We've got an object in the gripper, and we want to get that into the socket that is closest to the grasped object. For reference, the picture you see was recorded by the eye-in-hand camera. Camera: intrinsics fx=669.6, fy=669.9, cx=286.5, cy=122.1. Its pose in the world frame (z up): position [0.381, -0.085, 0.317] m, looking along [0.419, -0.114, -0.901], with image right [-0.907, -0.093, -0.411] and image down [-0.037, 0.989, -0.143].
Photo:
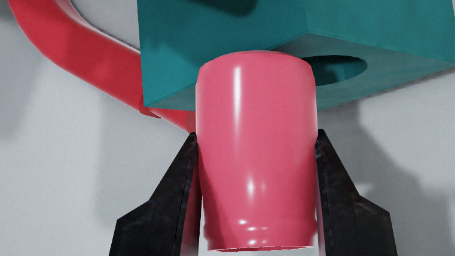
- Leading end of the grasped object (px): (255,65)
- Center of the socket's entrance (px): (312,72)
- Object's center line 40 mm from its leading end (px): (261,239)
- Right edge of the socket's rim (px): (368,66)
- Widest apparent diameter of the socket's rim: 112 px
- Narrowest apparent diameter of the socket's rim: 30 px
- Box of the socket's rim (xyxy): [257, 55, 368, 88]
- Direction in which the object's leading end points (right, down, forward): [-0.04, -0.97, 0.22]
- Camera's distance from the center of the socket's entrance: 17.4 cm
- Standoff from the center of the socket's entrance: 1.7 mm
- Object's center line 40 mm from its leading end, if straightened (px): (273,239)
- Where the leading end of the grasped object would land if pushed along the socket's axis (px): (254,58)
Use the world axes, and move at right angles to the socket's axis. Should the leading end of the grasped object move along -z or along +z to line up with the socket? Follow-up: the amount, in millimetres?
-z, 22.0 mm
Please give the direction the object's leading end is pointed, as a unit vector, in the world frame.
[0.17, -0.98, -0.04]
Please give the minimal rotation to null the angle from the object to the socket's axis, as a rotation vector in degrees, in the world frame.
[-2, -1, 3]
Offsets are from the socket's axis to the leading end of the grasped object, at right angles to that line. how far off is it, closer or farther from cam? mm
closer, 18.0 mm
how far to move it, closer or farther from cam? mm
farther, 18.0 mm
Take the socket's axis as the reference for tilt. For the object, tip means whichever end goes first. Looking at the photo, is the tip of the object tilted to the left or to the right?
To the right.
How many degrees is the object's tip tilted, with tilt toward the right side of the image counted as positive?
4°
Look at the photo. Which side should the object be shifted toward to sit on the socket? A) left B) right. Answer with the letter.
B
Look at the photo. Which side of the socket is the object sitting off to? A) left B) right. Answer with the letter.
A
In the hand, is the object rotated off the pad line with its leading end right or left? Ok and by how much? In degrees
Left, 1°
